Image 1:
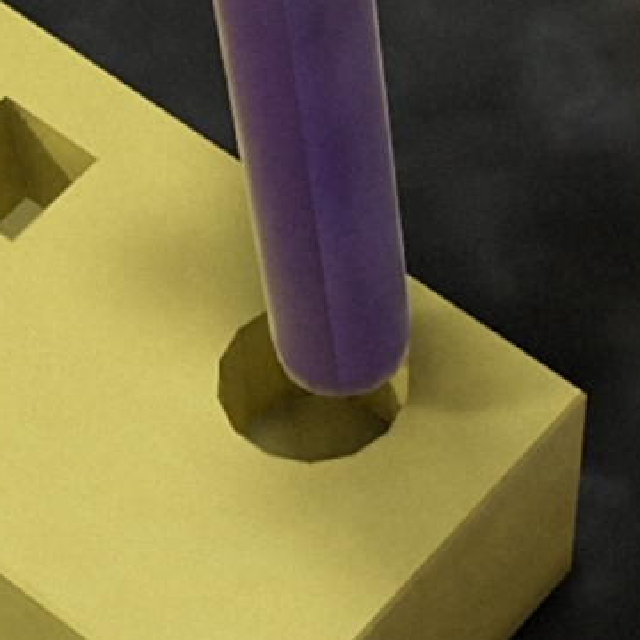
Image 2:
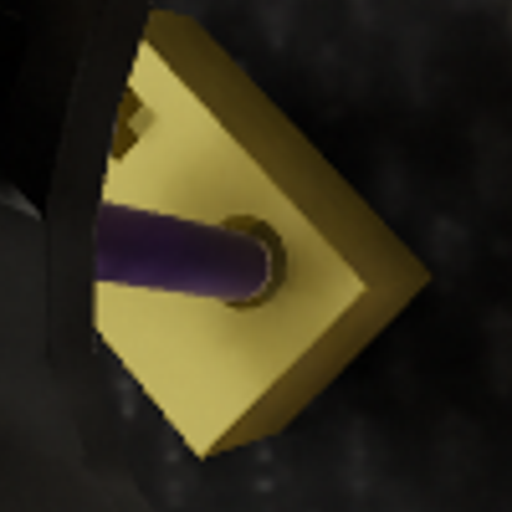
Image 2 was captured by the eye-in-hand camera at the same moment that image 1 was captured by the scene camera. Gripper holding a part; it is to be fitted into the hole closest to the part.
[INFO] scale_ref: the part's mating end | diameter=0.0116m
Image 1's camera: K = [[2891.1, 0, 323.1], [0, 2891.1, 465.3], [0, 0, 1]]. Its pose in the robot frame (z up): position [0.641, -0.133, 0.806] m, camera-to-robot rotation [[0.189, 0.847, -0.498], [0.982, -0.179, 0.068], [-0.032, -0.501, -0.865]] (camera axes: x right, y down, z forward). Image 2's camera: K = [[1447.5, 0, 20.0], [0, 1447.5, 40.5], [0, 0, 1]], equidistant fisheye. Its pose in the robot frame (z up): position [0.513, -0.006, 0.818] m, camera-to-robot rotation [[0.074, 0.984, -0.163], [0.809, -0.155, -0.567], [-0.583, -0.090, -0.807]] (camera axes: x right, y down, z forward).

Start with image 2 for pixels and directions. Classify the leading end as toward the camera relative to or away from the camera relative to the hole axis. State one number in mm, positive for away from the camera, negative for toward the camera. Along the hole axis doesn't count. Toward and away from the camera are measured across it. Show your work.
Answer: Image 2: leading end at (247, 268), hole at (243, 262)
Image 1: leading end at (345, 358), hole at (312, 379)
Let g be the gap along the axis, d the offset away from image 2's camera, and s the offset downward in image 2
s ≈ 1.0 mm
In image 2 it looks -0.6 mm out along the axis: 0.45 g + 0.89 d = -0.6
In image 1 it looks 1.5 mm out along the axis: 0.53 g - 0.12 d - 0.84 s = 1.5
Solving: g = 3.8 mm, d = -2.6 mm
So: -2.6

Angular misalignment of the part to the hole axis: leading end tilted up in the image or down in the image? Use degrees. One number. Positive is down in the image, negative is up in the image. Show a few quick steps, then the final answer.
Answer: Leading end at (247, 268)
30 mm back along its center line: (148, 250)
If it were straight, that would be at (155, 277)
The difference has a component of 27.0 px up in the image
At about 6.79 px/mm, that's 27.0 / 6.79 = 4.0 mm
Its tail end leans asin(4.0 / 30) = 8° that way, so its leading end points down in the image
So: 8

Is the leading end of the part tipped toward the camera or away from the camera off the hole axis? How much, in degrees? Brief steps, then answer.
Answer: If it were straight, the part would be seen about 27° from end-on
It's seen about 30° from end-on
Its tail end leans 30 - 27 = 3° away from the camera, so its leading end points toward the camera
So: toward, 3 degrees
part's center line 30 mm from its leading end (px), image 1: (311, 103)
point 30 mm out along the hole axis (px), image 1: (298, 167)
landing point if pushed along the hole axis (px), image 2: (258, 267)
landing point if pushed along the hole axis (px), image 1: (346, 383)

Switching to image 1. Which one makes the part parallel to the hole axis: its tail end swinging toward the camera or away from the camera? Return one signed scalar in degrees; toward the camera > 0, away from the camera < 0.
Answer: 7

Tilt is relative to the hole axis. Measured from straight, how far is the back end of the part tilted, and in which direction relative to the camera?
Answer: 7°, away from the camera
